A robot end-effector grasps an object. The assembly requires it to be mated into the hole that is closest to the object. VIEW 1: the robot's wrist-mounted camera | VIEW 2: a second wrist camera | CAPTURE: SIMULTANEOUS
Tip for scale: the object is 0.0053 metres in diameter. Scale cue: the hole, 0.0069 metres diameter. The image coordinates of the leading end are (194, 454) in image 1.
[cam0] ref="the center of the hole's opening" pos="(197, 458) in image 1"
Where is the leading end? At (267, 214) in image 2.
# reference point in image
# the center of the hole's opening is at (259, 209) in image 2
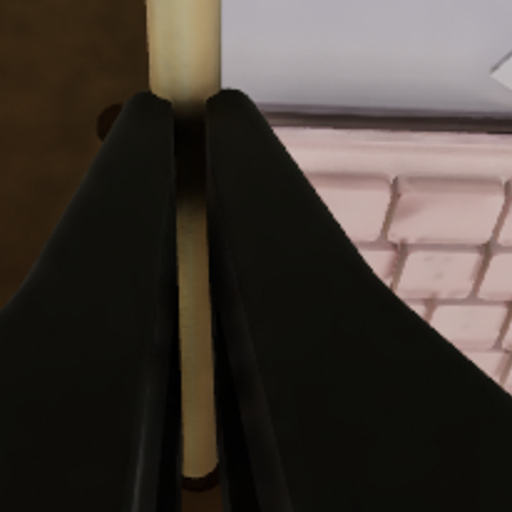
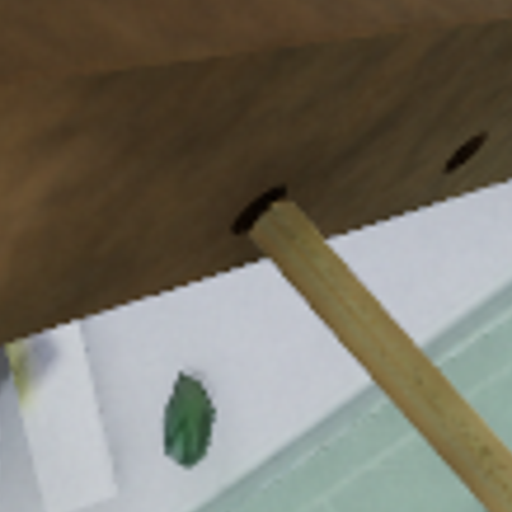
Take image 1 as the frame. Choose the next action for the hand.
It's lined up and straight, so guide it straight in.
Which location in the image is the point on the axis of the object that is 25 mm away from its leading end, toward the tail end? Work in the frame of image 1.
(192, 341)
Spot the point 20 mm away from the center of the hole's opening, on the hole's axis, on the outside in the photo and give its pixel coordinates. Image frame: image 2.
(391, 363)
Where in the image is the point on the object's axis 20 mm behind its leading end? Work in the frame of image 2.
(401, 369)
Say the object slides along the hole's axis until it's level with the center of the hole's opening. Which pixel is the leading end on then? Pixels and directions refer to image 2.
(261, 208)
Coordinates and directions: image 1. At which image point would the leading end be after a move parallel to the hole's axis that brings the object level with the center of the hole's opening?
(194, 457)
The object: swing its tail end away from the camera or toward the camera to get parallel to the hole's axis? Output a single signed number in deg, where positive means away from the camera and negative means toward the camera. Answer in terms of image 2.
-1.5
